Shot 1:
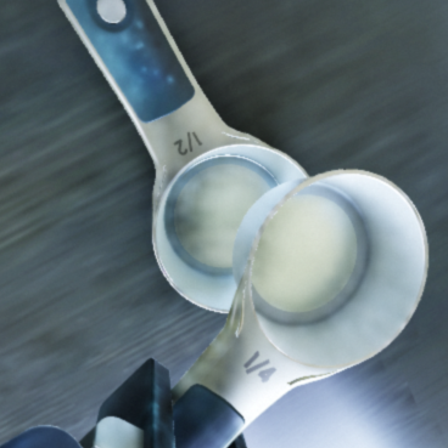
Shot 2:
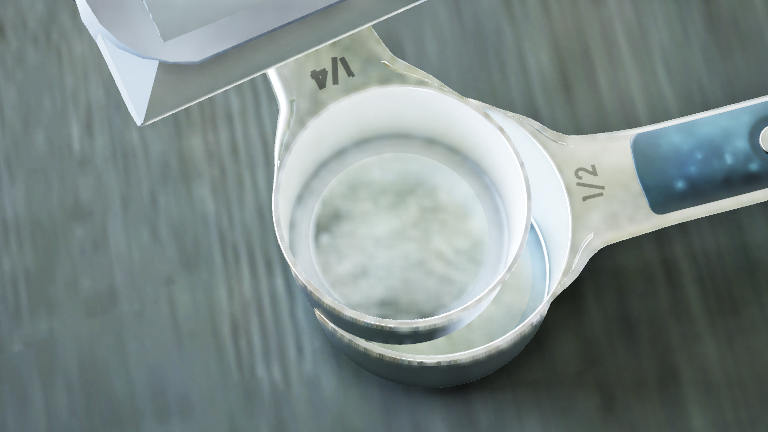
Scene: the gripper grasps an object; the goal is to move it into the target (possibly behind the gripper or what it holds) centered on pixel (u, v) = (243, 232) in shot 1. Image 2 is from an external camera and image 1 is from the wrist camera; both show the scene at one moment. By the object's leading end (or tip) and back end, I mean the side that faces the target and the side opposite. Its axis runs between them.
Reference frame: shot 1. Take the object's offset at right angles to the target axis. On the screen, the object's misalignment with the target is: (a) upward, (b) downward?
(b) downward
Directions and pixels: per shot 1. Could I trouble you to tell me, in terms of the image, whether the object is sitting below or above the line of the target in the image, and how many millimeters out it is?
Below, 2.9 mm
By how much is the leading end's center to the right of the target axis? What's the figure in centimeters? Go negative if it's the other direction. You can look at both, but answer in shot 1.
1.60
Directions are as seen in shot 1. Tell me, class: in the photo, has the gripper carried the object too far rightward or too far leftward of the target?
It has carried it too far rightward.
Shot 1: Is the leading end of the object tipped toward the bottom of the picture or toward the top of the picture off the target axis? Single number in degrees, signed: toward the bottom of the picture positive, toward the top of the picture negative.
4
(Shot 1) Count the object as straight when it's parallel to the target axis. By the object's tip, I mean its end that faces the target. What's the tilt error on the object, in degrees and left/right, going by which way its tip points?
3° left
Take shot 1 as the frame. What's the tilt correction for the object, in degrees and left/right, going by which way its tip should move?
3° right
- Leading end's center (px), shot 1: [303, 254]
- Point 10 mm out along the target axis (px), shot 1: [249, 238]
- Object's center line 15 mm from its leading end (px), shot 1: [325, 264]
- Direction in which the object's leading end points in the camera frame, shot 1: [-0.29, -0.16, 0.95]
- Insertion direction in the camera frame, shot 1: [-0.23, -0.22, 0.95]
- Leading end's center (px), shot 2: [398, 238]
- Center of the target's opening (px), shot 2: [429, 223]
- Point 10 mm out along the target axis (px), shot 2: [429, 207]
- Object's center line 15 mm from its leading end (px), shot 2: [400, 217]
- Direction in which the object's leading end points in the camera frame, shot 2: [-0.02, 0.33, 0.94]
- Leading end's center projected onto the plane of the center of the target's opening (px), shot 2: [401, 278]
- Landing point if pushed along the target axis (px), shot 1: [279, 237]
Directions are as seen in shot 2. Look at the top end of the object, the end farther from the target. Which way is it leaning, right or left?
Right
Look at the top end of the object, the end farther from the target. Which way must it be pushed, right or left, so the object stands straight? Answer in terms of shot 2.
Left
